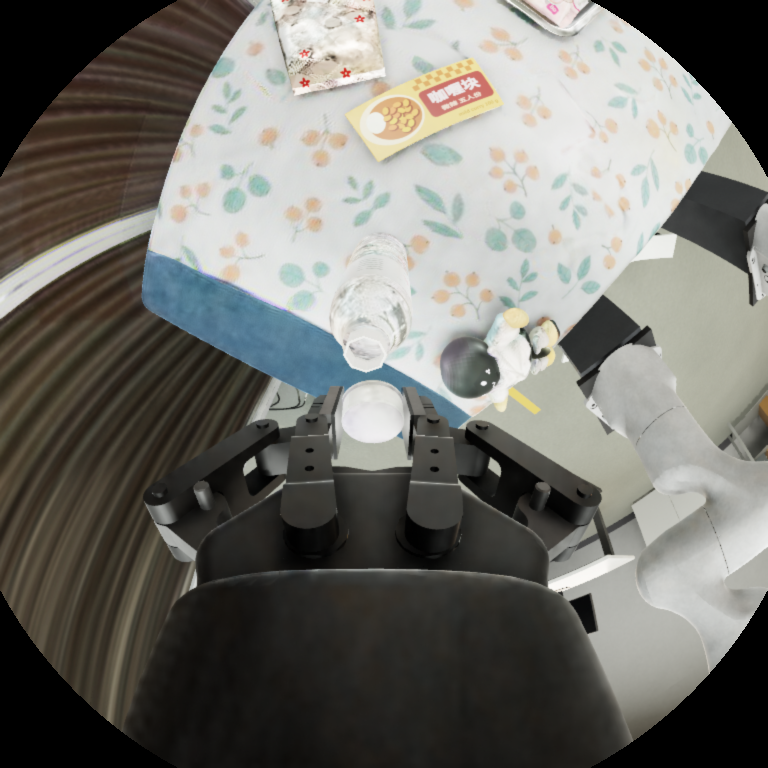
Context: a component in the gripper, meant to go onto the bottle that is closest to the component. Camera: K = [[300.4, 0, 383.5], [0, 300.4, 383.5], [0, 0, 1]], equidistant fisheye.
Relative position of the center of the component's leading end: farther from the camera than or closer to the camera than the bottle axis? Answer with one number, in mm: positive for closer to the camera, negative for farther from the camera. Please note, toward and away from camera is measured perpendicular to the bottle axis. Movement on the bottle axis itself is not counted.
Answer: -4.8
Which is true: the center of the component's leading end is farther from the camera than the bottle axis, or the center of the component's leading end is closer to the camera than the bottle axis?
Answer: farther
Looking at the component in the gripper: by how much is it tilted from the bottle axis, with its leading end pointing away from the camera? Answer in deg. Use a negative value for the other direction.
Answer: 0
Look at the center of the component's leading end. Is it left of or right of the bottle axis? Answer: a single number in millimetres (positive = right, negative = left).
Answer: 7.4
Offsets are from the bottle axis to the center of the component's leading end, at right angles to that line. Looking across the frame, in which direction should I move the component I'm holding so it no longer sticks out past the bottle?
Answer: To the left.
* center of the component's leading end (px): (372, 404)
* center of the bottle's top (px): (364, 354)
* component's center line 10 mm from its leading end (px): (372, 418)
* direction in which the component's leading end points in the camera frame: [-0.03, -0.64, 0.77]
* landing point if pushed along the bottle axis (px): (376, 363)
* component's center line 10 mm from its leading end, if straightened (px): (371, 418)
